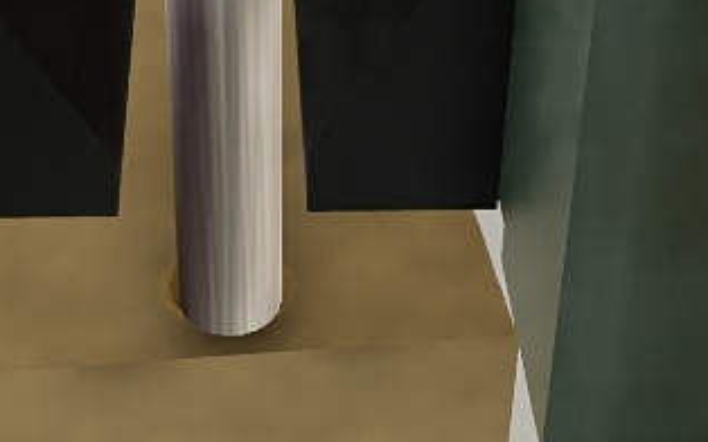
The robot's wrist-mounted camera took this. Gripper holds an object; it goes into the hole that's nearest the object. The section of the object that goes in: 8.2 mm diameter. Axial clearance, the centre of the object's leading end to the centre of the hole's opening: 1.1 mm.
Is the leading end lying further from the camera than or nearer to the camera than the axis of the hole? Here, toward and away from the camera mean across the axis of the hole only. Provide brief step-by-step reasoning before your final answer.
Leading end at (229, 301), hole at (226, 284)
Gap along the axis ≈ 1.1 mm
Pushed straight in, it lands at (230, 312)
Its miss has a component of 27.3 px nearer to the camera
Scale that way ≈ 8.61 px/mm
Offset = 27.3 / 8.61 = 3.2 mm
Answer: Nearer

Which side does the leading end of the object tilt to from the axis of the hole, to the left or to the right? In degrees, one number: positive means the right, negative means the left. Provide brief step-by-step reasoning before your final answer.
Leading end at (229, 301)
20 mm back along its center line: (225, 98)
If it were straight, that would be at (227, 96)
The difference has a component of 2.3 px to the left
At about 13.65 px/mm, that's 2.3 / 13.65 = 0.2 mm
Its tail end leans asin(0.2 / 20) = 1° that way, so its leading end points to the right
Answer: +1
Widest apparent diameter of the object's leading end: 104 px
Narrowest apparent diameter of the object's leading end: 73 px
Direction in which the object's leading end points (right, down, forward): [0.02, 0.86, 0.51]
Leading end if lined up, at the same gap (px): (226, 274)
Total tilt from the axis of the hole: 1 degree
